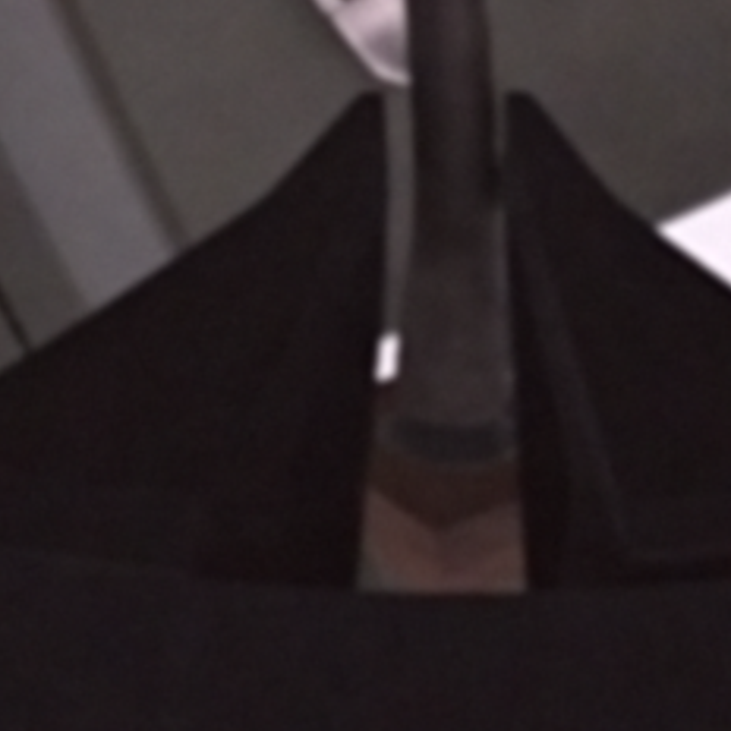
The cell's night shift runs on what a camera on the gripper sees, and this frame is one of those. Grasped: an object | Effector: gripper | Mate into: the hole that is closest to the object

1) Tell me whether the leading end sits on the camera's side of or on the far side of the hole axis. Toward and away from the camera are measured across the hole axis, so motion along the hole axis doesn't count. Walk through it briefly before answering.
Leading end at (451, 420), hole at (449, 437)
Gap along the axis ≈ 12.5 mm
Pushed straight in, it lands at (454, 451)
Its miss has a component of 15.2 px towards the camera
Scale that way ≈ 5.22 px/mm
Offset = 15.2 / 5.22 = 2.9 mm
Answer: Camera's side
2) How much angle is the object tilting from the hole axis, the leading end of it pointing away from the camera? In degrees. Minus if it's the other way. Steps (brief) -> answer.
If it were straight, the object would be seen about 26° from end-on
It's seen about 31° from end-on
Its rear end leans 31 - 26 = 5° away from the camera, so its leading end points towards the camera
Answer: -5
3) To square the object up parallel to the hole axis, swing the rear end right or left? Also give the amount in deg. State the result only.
Left, 1°
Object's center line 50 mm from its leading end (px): (442, 217)
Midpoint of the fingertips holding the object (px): (445, 135)
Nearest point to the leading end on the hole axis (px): (446, 405)
